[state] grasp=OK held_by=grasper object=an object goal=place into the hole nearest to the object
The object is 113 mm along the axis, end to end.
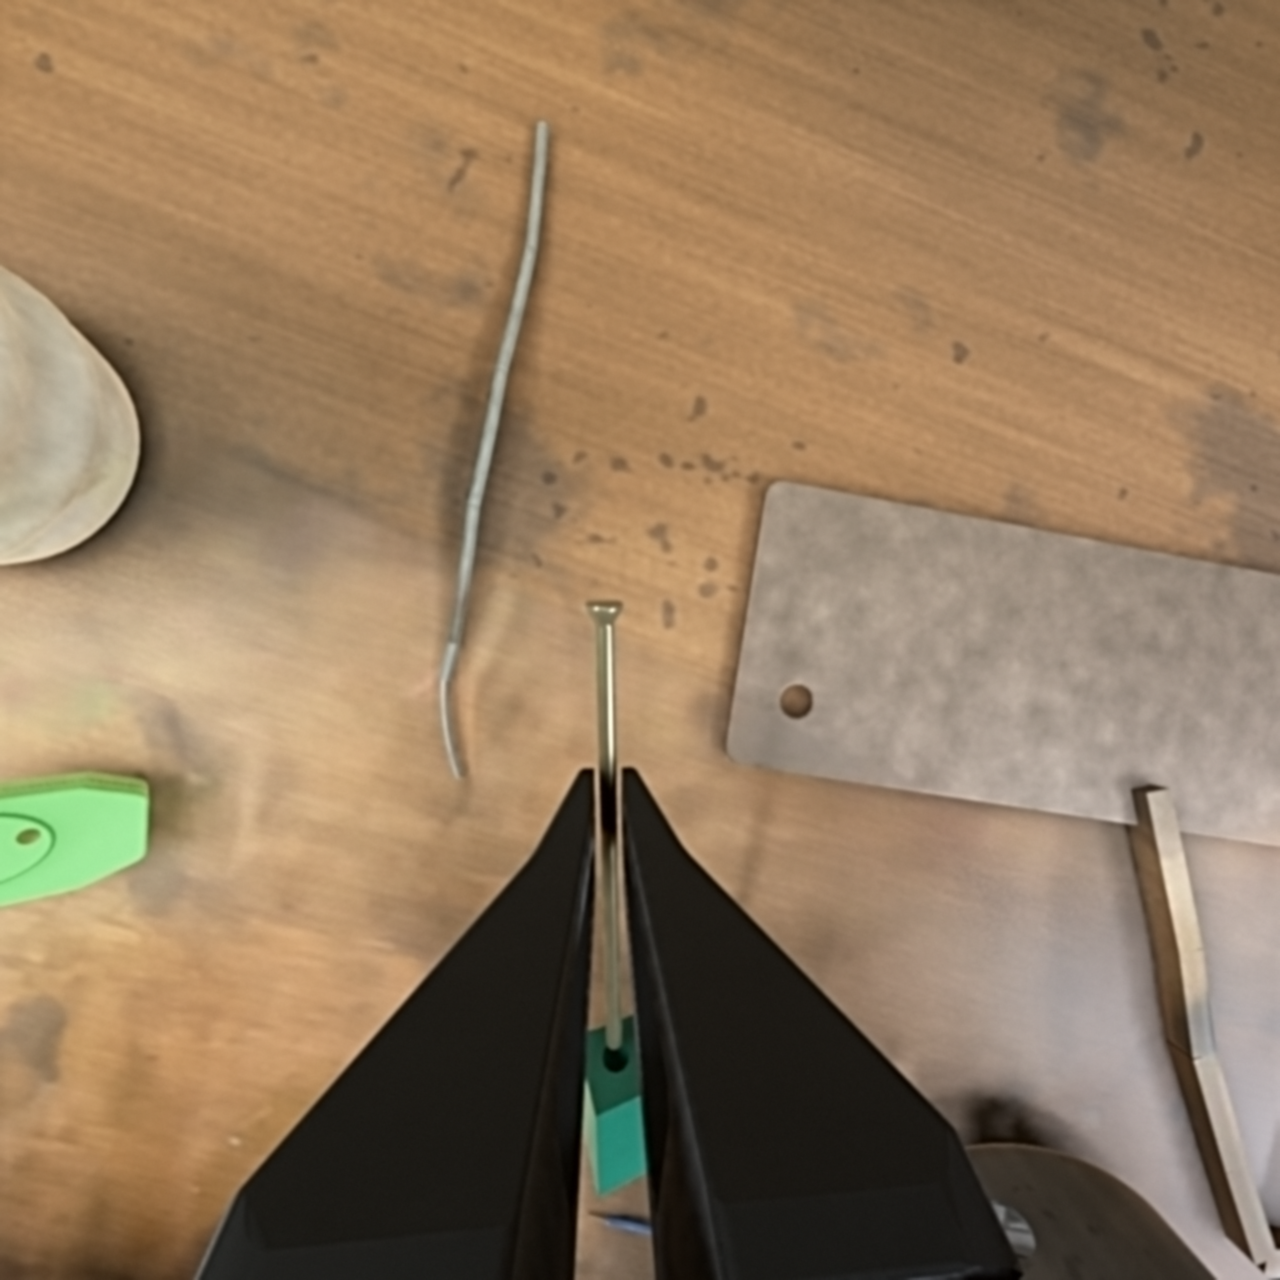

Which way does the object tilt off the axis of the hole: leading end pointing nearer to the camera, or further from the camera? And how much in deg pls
nearer, 2°
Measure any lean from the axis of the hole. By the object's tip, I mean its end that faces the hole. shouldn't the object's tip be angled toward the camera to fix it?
no
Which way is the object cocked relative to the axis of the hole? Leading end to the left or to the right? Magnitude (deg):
0°
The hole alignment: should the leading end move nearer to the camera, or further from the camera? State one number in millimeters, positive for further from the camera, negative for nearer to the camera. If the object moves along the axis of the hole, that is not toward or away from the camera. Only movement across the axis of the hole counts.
-1.7
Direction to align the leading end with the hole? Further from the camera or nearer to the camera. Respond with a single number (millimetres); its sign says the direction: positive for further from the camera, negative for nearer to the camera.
-1.7
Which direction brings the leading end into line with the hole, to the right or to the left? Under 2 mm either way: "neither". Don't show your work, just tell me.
neither
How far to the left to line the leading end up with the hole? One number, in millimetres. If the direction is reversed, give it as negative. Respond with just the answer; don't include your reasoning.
-0.4
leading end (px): (614, 1042)
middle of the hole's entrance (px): (615, 1056)
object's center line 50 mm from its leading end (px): (610, 874)
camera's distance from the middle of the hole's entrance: 16.0 cm
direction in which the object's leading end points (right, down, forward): [0.01, 0.97, 0.23]
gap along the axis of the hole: 2.5 mm
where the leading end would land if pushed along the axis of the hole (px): (614, 1049)
